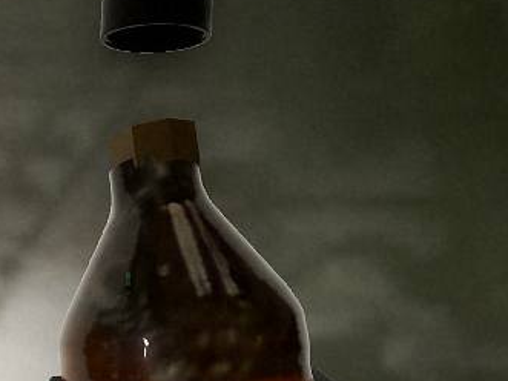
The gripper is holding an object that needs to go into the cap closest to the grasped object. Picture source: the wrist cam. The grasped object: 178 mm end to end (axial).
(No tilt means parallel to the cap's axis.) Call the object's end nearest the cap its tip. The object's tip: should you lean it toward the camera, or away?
toward
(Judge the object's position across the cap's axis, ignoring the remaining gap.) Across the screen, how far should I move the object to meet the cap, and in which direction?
0.7 mm to the left
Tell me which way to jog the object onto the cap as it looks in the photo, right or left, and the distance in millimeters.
Left, 0.7 millimeters
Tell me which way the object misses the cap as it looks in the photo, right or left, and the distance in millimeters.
Right, 0.7 millimeters
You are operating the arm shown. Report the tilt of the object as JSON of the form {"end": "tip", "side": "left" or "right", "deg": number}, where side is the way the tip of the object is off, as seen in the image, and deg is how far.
{"end": "tip", "side": "left", "deg": 11}
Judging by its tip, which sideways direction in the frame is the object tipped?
Left
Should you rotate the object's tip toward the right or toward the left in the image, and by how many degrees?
Toward the right, 11°
